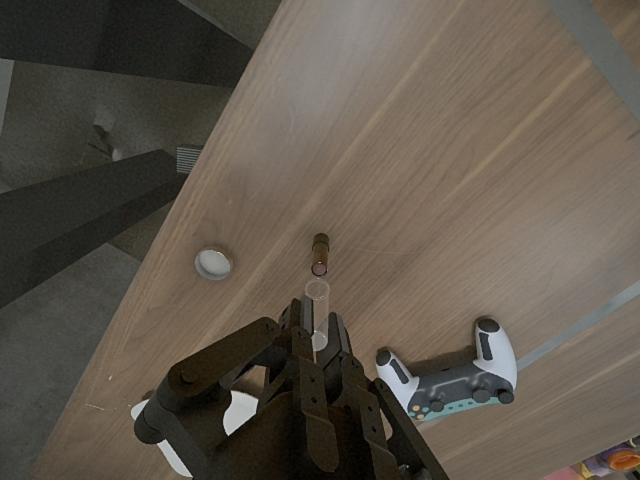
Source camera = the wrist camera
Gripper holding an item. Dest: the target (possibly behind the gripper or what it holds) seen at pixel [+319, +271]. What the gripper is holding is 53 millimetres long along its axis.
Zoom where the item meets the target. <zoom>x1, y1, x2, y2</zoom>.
<zoom>290, 230, 390, 330</zoom>
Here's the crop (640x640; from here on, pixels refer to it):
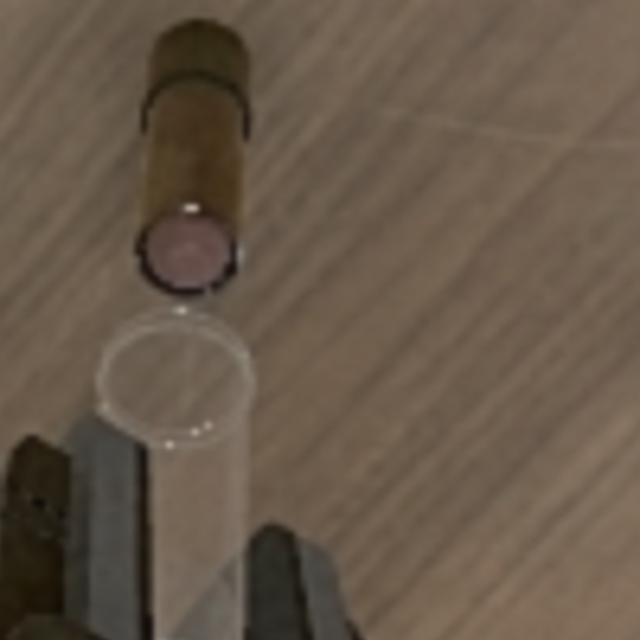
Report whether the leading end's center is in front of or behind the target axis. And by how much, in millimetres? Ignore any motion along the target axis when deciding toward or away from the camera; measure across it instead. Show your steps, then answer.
Leading end at [176, 372], target at [186, 266]
Gap along the axis ≈ 33.8 mm
Pushed straight on, it lands at [187, 223]
Its miss has a component of 43.7 px toward the viewer
Scale that way ≈ 6.25 px/mm
Offset = 43.7 / 6.25 = 7.0 mm
Answer: In front, 7.0 mm
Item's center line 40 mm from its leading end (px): [157, 615]
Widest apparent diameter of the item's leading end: 152 px
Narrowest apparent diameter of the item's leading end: 124 px
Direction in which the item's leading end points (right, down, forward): [0.04, -0.45, 0.89]
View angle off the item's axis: 36°
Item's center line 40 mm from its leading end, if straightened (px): [160, 614]
